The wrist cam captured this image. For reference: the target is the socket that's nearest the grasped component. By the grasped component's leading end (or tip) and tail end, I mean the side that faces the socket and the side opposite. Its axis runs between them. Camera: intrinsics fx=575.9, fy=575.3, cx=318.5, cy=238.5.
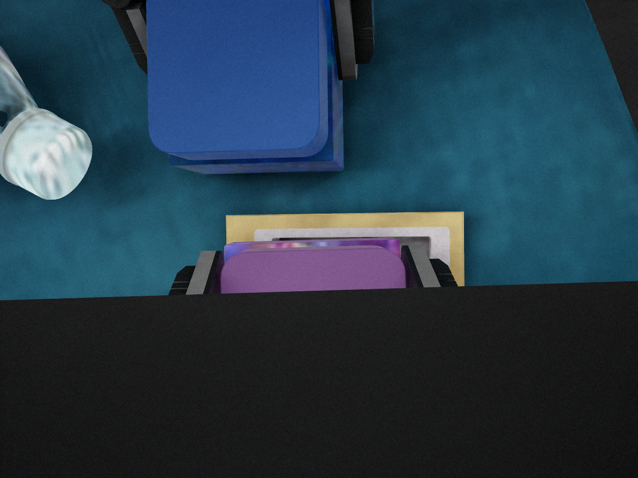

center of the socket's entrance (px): (350,278)
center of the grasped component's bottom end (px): (313,280)
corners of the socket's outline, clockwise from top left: (271,237), (431,236), (432,320), (272,318)

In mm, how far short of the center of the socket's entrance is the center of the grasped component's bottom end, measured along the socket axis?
Hard to tell from nearly end-on: about 0 to 18 mm. A side view would help.
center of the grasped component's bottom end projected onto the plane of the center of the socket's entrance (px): (316,278)

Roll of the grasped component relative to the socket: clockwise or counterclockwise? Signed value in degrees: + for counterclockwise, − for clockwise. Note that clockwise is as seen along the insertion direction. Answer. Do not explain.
0.9

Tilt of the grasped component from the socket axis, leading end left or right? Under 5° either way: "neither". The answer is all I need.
left

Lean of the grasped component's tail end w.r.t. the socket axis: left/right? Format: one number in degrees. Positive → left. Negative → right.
-9.0
